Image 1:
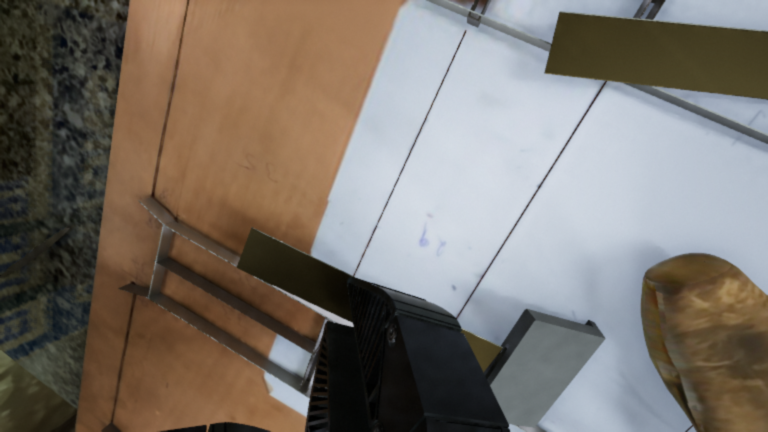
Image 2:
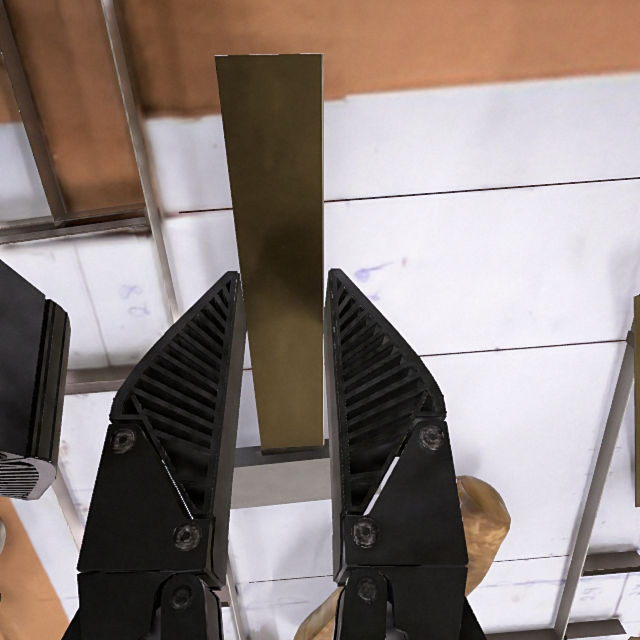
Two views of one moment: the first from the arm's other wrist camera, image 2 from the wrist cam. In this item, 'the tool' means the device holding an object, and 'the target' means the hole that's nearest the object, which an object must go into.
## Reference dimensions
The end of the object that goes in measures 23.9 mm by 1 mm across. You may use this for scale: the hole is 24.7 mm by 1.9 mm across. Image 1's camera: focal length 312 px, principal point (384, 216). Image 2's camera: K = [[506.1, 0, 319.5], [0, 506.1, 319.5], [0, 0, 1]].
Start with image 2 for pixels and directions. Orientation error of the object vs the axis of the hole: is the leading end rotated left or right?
left
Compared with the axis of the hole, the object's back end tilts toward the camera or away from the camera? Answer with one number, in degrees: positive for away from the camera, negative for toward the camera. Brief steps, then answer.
If it were straight, the object would be seen about 26° from end-on
It's seen about 39° from end-on
Its back end leans 39 - 26 = 13° away from the camera, so its leading end points toward the camera
Final answer: 13
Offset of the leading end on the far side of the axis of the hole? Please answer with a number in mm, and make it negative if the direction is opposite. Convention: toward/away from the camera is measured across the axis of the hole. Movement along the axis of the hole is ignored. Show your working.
Image 2: leading end at (292, 446), hole at (293, 450)
Image 1: leading end at (489, 363), hole at (494, 365)
Let g be the gap along the axis, d the offset away from image 2's camera, and s the offset to the right in image 2
s ≈ 0.3 mm
In image 2 it looks 1.4 mm out along the axis: 0.43 g + 0.9 d = 1.4
In image 1 it looks 2.1 mm out along the axis: 0.78 g + 0.53 d - 0.33 s = 2.1
Solving: g = 2.6 mm, d = 0.3 mm
Final answer: 0.3
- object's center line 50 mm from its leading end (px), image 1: (400, 321)
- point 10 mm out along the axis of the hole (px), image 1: (477, 362)
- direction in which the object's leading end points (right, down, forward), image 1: [0.89, 0.44, 0.06]
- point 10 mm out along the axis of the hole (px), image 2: (290, 438)
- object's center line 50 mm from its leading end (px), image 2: (286, 344)
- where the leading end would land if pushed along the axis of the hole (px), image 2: (293, 449)
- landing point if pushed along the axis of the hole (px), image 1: (493, 364)
